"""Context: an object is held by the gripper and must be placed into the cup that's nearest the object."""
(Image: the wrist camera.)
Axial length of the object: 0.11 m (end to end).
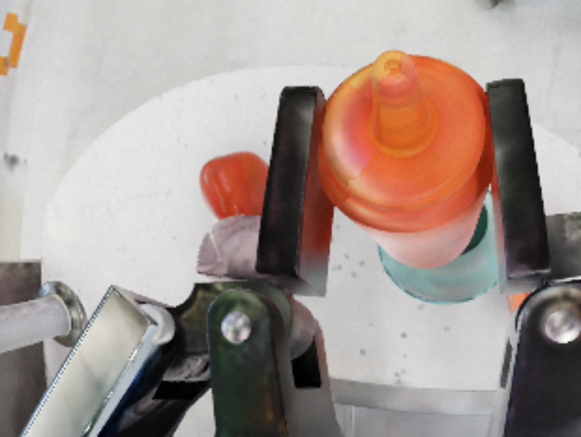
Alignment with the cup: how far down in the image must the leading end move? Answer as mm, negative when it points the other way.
9

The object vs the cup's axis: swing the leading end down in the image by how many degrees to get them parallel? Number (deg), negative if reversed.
-12

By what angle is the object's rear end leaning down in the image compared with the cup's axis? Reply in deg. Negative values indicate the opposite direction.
-12

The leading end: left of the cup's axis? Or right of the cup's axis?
Left

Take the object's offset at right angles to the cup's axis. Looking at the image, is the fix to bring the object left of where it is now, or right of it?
The fix is to bring it right.

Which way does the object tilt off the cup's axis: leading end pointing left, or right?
Left

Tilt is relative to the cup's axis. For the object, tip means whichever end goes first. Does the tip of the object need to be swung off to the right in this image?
Yes.

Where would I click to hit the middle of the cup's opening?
(446, 242)

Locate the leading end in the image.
(424, 219)

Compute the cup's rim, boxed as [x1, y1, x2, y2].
[380, 179, 512, 302]

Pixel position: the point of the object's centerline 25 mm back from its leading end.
(423, 211)

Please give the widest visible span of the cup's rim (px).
132 px

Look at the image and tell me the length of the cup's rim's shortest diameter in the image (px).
121 px

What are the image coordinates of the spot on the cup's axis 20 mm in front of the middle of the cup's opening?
(444, 251)

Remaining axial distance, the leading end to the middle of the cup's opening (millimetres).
Unclear from nearly end-on: probably 0 to 12 mm. A look from the side would settle it.

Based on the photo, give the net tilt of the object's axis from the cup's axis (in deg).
13°
